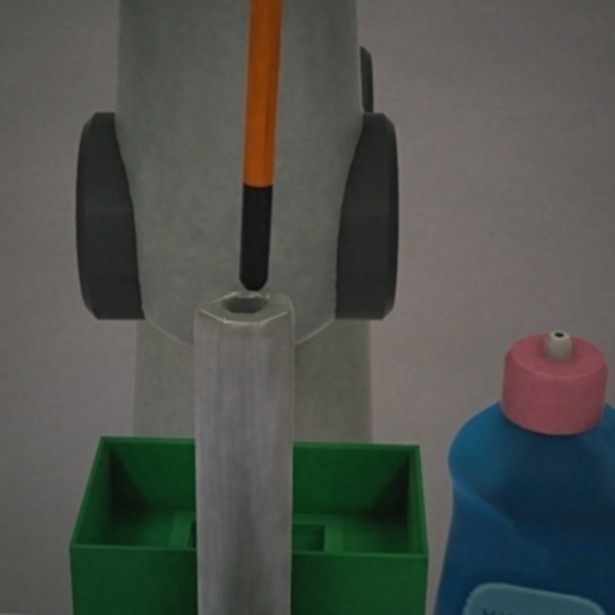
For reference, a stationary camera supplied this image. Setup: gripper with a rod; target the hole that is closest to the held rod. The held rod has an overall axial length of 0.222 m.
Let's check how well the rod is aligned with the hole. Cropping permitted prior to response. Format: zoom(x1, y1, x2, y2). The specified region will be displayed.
zoom(160, 170, 330, 340)
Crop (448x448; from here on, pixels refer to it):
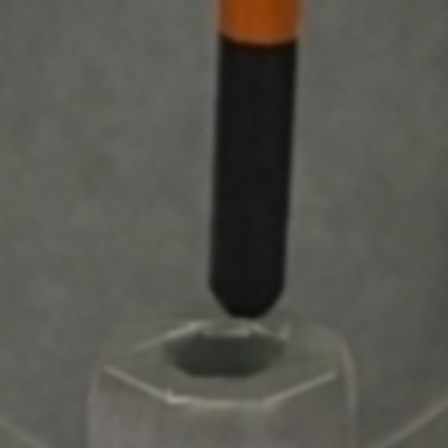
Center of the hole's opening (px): (223, 349)
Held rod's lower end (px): (246, 312)
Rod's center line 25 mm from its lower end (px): (258, 57)
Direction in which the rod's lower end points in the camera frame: [-0.06, 0.90, 0.43]
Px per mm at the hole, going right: 11.0
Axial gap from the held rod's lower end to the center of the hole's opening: 3.0 mm
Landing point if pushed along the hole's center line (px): (246, 342)
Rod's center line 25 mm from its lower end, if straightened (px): (247, 58)
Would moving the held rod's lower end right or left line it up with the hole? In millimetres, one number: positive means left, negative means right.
2.1
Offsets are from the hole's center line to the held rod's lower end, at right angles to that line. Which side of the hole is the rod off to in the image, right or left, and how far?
Right, 2.1 mm
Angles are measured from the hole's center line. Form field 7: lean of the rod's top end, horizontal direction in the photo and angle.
Right, 2.3°
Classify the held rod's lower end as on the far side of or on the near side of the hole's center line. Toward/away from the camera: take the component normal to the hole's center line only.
Far side
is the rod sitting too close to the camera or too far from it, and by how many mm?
too far from the camera, 1.6 mm
